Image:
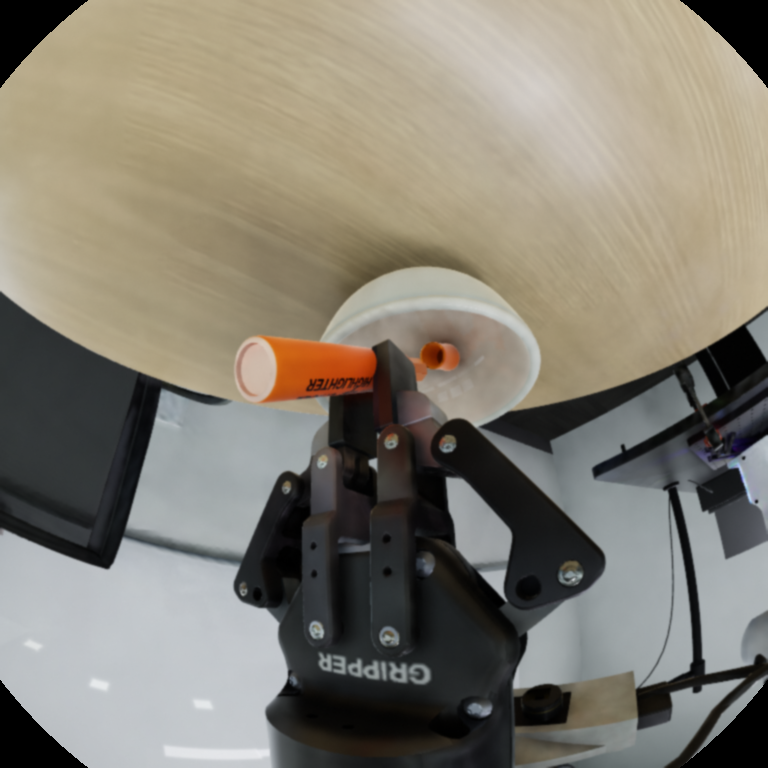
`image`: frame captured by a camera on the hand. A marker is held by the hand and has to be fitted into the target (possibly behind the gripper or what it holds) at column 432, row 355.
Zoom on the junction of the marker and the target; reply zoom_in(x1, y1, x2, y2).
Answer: zoom_in(360, 320, 460, 420)
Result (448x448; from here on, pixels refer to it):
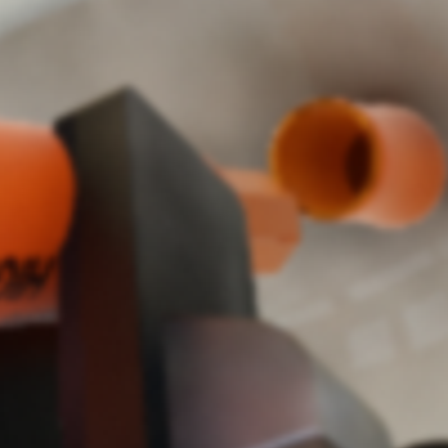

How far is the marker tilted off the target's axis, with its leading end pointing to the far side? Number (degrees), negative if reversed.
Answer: 4

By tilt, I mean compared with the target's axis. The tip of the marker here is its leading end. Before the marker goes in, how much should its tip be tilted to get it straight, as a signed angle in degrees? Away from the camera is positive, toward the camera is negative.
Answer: -4°

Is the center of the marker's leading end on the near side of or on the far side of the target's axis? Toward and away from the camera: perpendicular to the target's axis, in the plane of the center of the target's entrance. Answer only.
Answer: Near side

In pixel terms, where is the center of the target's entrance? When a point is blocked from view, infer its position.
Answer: (324, 159)

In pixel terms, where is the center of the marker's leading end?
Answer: (251, 225)

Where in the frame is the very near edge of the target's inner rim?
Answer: (373, 161)

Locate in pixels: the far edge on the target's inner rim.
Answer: (275, 157)

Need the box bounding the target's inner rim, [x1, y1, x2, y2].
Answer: [276, 107, 373, 211]

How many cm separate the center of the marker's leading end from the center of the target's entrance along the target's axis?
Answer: 2.9 cm

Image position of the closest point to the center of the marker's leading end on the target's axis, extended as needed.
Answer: (235, 149)
